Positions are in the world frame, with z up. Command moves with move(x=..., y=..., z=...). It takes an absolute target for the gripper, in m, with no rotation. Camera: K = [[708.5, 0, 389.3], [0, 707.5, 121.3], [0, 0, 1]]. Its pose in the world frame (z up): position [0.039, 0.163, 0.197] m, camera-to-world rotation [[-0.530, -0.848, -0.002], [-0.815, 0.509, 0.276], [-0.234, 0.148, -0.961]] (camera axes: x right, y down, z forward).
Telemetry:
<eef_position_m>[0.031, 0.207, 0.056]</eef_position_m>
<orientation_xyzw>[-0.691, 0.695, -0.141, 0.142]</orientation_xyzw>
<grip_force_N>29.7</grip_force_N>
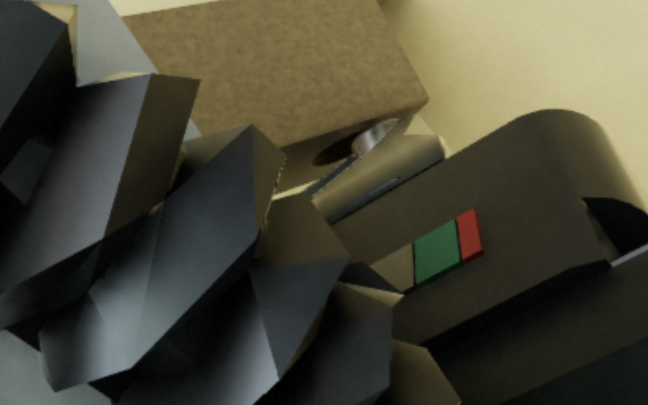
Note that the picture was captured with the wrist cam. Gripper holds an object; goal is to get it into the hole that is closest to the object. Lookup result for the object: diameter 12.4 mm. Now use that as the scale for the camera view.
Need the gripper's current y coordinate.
0.207 m
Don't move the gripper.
move(x=0.031, y=0.207, z=0.056)
